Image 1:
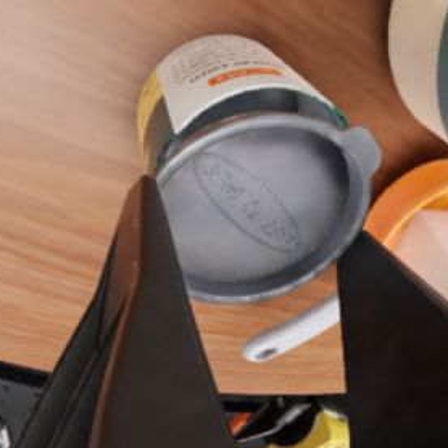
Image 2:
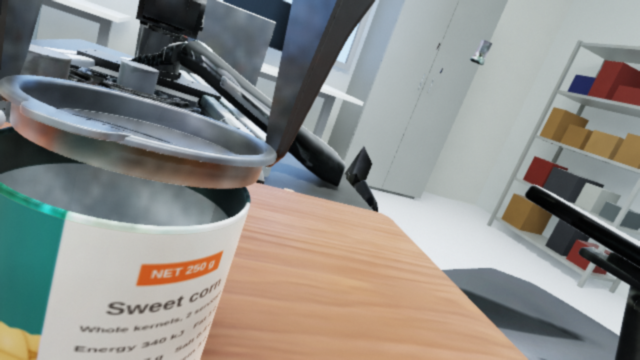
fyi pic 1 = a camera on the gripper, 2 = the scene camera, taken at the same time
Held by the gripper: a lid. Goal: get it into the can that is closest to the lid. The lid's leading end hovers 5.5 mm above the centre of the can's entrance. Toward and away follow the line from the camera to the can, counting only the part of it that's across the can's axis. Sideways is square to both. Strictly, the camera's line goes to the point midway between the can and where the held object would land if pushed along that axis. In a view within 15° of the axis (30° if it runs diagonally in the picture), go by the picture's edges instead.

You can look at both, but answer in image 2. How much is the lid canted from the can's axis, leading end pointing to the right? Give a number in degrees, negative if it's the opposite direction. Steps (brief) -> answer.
Leading end at (148, 146)
10 mm back along its center line: (158, 110)
If it were straight, that would be at (157, 111)
The difference has a component of 0.4 px to the right
At about 4.18 px/mm, that's 0.4 / 4.18 = 0.1 mm
Its rear end leans asin(0.1 / 10) = 1° that way, so its leading end points to the left
=> -1

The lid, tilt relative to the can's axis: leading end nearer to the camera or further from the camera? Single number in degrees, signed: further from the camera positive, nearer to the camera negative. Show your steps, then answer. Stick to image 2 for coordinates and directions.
If it were straight, the lid would be seen about 73° from end-on
It's seen about 77° from end-on
Its rear end leans 77 - 73 = 4° further from the camera, so its leading end points nearer to the camera
=> -4

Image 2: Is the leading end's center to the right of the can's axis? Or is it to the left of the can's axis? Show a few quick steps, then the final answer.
Leading end at (148, 146), can at (132, 167)
Gap along the axis ≈ 5.5 mm
Pushed straight in, it lands at (144, 165)
Its miss has a component of 11.3 px to the right
Scale that way ≈ 4.15 px/mm
Offset = 11.3 / 4.15 = 2.7 mm
=> Right

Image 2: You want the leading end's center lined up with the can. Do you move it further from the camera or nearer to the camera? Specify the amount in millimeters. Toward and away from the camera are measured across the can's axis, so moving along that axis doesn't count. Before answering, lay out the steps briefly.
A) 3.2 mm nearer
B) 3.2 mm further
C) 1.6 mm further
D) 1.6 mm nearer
Image 2: leading end at (148, 146), can at (132, 167)
Image 1: leading end at (252, 206), can at (260, 189)
Let g be the gap along the axis, d the offset away from image 2's camera, and s the offset to the right in image 2
s ≈ 2.7 mm
In image 2 it looks 6.2 mm out along the axis: 0.94 g + 0.34 d = 6.2
In image 1 it looks -4.2 mm across the axis (right is positive): -0.8 d - 0.6 s = -4.2
Solving: g = 5.4 mm, d = 3.2 mm
=> A

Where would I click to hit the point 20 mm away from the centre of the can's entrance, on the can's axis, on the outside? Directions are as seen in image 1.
(284, 230)

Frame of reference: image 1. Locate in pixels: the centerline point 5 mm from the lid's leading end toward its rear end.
(257, 218)

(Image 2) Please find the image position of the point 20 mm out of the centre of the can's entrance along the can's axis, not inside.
(149, 93)

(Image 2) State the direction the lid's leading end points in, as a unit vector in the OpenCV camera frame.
[-0.32, 0.93, 0.18]

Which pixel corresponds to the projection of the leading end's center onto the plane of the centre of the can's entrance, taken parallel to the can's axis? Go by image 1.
(247, 196)
